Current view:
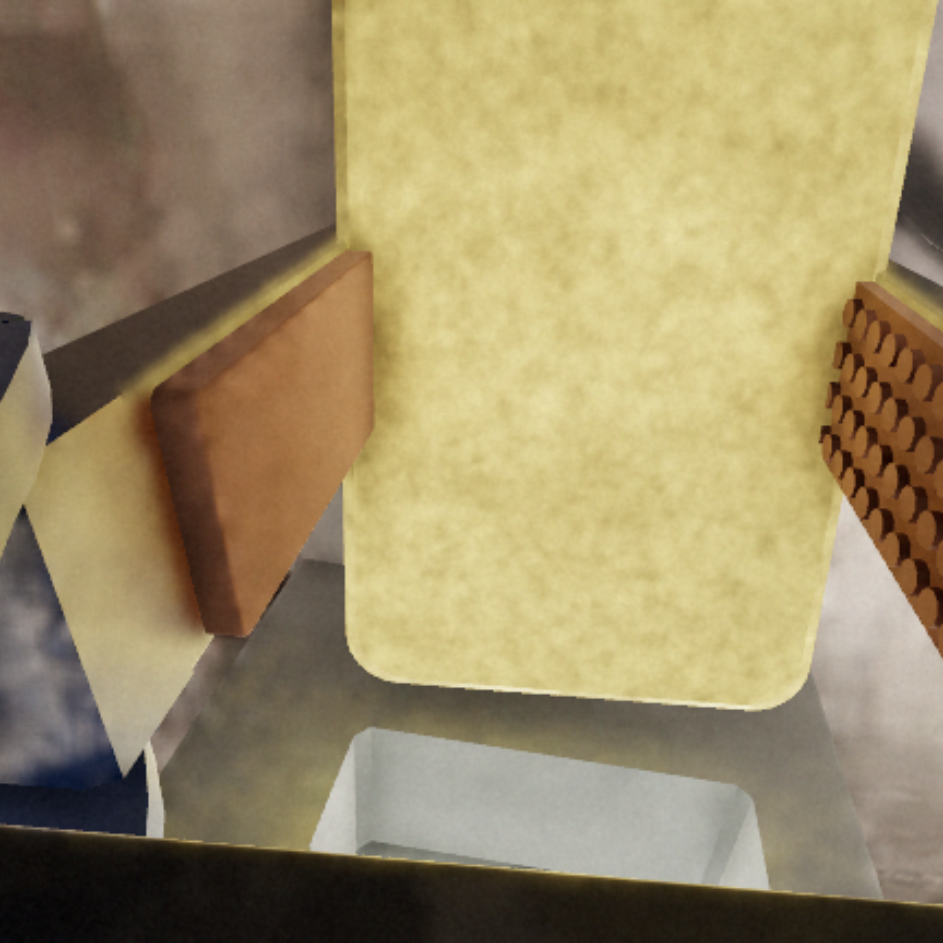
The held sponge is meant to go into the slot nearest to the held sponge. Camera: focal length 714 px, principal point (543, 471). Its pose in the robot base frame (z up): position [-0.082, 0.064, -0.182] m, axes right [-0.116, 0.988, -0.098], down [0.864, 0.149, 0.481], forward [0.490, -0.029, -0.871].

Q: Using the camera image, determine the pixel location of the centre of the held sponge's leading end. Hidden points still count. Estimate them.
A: (572, 662)

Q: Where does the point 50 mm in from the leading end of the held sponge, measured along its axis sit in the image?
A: (600, 318)

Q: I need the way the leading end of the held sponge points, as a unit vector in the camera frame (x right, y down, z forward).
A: [-0.06, 0.96, 0.29]

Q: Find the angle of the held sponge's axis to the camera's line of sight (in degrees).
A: 58°

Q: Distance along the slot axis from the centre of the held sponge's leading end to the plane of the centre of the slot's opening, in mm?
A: 21 mm

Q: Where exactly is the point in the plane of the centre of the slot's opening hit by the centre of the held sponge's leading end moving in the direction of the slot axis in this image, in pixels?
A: (555, 755)

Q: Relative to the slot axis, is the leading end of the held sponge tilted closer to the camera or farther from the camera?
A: closer

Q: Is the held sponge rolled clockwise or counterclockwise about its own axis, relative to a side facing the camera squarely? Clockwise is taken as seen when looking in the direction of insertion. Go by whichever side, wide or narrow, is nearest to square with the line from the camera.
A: counterclockwise

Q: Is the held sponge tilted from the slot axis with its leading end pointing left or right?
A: right

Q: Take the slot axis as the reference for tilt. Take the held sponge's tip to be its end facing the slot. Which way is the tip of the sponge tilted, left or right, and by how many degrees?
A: Right, 5 degrees

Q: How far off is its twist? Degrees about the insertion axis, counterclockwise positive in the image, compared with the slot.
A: +2

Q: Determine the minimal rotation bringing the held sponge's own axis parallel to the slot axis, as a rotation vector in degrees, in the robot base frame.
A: [0, 12, -4]

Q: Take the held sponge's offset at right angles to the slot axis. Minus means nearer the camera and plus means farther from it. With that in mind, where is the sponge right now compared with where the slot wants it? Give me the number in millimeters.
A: +12 mm

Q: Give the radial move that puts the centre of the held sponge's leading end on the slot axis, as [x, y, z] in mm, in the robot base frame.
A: [0.0, -0.3, 11.8]
